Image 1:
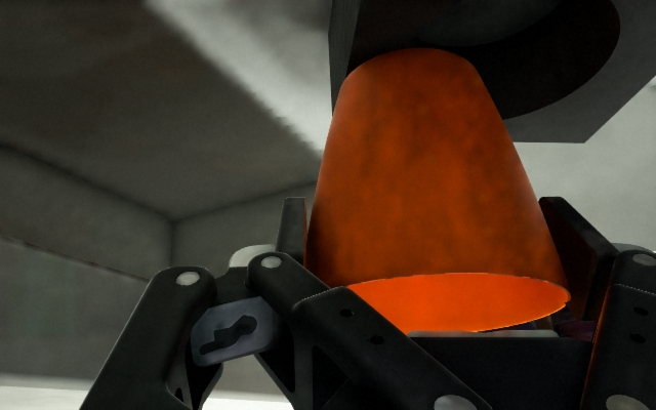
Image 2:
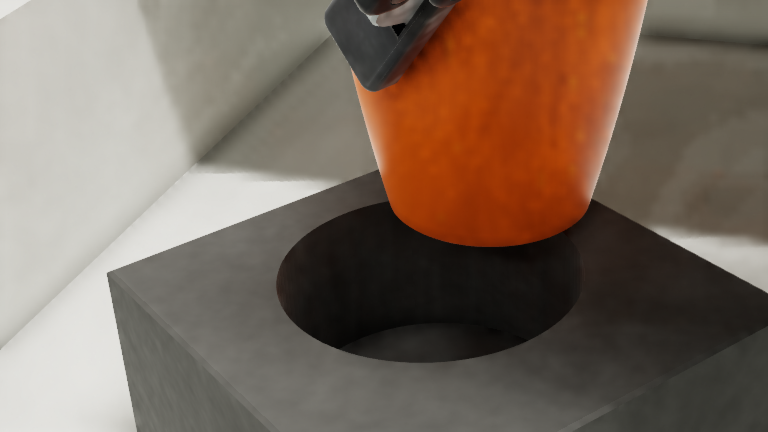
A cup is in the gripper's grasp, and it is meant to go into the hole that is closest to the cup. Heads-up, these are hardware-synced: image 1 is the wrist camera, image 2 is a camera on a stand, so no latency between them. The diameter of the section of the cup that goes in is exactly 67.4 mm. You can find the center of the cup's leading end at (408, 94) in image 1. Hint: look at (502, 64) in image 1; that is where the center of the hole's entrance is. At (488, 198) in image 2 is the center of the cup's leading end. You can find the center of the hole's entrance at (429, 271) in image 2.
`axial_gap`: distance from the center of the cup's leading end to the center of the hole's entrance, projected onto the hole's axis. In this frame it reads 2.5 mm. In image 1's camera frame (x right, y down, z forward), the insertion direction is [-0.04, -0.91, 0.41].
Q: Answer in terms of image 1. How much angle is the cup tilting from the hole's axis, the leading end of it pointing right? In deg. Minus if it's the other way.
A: 1.2
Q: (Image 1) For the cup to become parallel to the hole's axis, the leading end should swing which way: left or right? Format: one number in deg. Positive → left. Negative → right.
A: 1.2
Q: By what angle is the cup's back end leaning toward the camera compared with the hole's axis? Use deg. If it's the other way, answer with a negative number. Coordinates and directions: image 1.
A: 1.2
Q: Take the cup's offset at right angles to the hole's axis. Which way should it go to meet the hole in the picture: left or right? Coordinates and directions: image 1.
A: Right
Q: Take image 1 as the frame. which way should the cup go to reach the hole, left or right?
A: right
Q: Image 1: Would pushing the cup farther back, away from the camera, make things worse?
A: Yes
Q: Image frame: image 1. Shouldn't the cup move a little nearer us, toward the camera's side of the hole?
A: Yes
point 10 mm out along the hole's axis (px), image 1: (507, 88)
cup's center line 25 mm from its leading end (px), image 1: (414, 154)
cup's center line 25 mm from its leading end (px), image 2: (489, 108)
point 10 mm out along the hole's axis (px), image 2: (427, 235)
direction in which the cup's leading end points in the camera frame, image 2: [0.03, 0.87, 0.49]
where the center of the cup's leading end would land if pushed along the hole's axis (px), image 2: (489, 207)
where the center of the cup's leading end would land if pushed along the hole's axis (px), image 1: (407, 88)
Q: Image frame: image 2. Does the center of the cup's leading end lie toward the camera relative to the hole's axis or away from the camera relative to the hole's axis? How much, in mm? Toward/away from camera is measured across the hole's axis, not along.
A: 30 mm away
